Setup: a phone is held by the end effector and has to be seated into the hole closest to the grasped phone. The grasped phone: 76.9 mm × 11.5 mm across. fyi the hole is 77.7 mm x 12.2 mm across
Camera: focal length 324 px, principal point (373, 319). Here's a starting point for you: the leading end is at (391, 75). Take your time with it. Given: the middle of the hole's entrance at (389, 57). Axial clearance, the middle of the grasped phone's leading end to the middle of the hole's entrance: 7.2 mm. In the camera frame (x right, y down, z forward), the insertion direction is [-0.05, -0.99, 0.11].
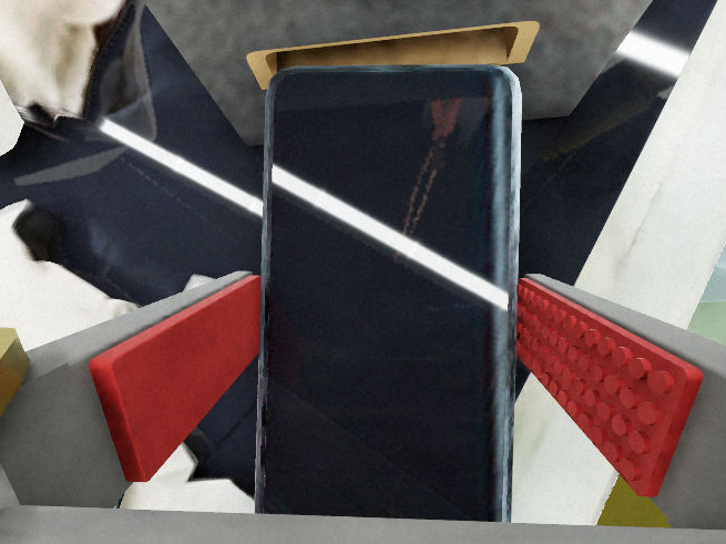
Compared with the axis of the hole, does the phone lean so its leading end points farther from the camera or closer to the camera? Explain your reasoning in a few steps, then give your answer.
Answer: Leading end at (391, 75)
50 mm back along its center line: (388, 232)
If it were straight, that would be at (401, 228)
The difference has a component of 3.6 px farther from the camera
At about 1.26 px/mm, that's 3.6 / 1.26 = 2.9 mm
Its back end leans asin(2.9 / 50) = 3° that way, so its leading end points closer to the camera
Answer: closer
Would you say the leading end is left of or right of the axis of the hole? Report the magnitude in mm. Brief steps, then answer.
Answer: Leading end at (391, 75), hole at (389, 57)
Gap along the axis ≈ 7.2 mm
Pushed straight in, it lands at (390, 55)
Its miss has a component of 1.1 px right
Scale that way ≈ 3.17 px/mm
Offset = 1.1 / 3.17 = 0.3 mm
Answer: right, 0.3 mm
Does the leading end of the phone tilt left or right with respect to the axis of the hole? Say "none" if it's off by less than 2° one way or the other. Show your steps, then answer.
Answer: Leading end at (391, 75)
50 mm back along its center line: (388, 232)
If it were straight, that would be at (401, 228)
The difference has a component of 13.3 px left
At about 3.33 px/mm, that's 13.3 / 3.33 = 4.0 mm
Its back end leans asin(4.0 / 50) = 5° that way, so its leading end points right
Answer: right
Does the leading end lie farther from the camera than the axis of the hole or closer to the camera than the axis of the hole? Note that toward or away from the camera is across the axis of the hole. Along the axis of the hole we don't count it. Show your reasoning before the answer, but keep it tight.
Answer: Leading end at (391, 75), hole at (389, 57)
Gap along the axis ≈ 7.2 mm
Pushed straight in, it lands at (390, 55)
Its miss has a component of 2.2 px closer to the camera
Scale that way ≈ 2.86 px/mm
Offset = 2.2 / 2.86 = 0.8 mm
Answer: closer
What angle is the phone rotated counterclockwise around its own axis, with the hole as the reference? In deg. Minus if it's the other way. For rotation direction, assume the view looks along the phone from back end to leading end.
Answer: -1
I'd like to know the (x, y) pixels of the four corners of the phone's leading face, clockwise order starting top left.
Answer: (277, 62), (509, 59), (496, 88), (288, 90)
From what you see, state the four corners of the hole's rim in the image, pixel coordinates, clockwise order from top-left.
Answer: (262, 53), (521, 24), (507, 61), (277, 86)
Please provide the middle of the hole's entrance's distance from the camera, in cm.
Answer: 13.3 cm
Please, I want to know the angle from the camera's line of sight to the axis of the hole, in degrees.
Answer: 45°
